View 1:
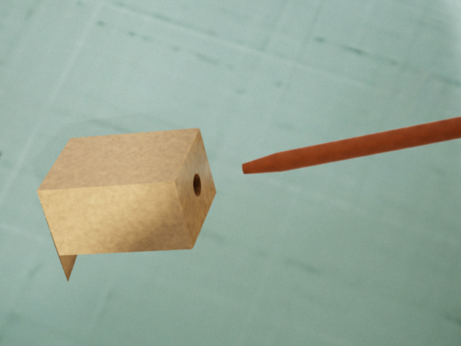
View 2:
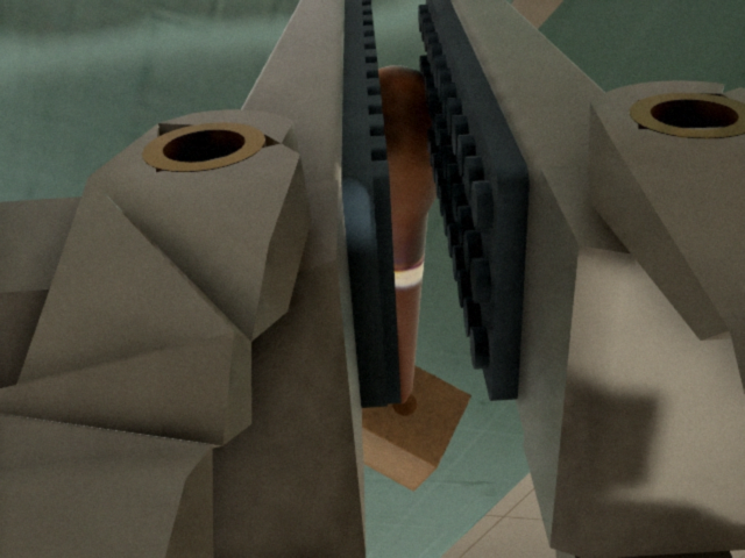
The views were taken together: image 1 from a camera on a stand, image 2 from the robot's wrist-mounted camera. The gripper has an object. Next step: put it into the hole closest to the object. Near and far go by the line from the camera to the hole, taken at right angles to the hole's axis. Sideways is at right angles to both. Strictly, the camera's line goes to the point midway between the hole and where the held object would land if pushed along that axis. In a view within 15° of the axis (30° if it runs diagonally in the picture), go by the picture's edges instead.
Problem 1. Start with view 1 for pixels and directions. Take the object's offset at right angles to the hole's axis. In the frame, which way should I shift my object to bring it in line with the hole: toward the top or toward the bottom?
bottom

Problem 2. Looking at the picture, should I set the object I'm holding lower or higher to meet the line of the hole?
lower

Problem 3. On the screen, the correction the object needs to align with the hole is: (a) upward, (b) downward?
(b) downward

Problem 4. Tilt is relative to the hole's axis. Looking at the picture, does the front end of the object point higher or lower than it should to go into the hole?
lower

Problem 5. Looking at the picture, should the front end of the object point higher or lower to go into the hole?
higher

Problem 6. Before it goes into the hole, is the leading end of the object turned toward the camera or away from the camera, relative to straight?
toward

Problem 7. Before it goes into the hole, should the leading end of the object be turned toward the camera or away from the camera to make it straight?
away

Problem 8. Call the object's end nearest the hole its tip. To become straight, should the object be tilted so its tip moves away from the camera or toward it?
It should be tilted so its tip moves away from the camera.
